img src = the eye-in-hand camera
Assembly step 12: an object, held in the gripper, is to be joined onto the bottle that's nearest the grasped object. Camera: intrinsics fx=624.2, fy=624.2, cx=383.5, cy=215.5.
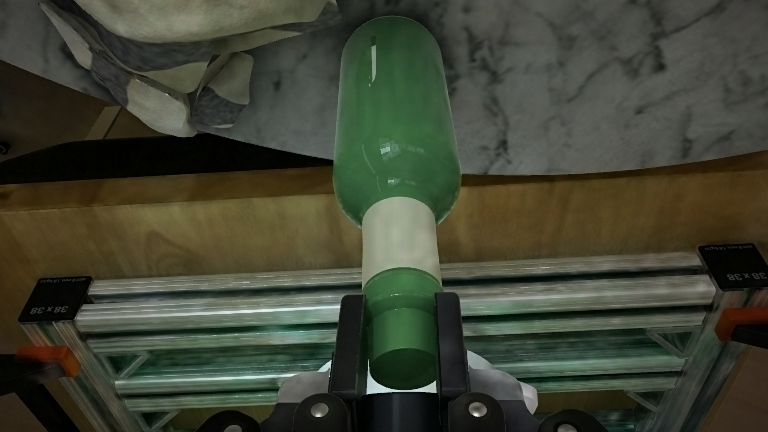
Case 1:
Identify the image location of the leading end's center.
(401, 395)

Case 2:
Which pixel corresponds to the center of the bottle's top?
(405, 370)

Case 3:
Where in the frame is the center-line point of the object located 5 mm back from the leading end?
(401, 415)

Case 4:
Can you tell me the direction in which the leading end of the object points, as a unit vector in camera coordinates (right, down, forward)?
[-0.02, -0.93, 0.36]

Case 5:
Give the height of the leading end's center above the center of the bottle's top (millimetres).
7.9

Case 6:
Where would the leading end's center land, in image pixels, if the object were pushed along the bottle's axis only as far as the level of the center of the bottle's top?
(400, 370)

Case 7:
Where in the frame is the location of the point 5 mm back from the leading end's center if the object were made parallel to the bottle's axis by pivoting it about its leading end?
(402, 413)

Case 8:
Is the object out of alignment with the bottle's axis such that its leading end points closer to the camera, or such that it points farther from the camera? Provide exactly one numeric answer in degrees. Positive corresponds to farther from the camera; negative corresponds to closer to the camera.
-27

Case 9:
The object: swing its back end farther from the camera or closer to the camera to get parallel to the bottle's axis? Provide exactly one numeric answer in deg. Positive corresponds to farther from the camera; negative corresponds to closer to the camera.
-27

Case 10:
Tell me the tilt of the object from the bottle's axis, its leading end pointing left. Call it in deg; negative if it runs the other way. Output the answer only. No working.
-1
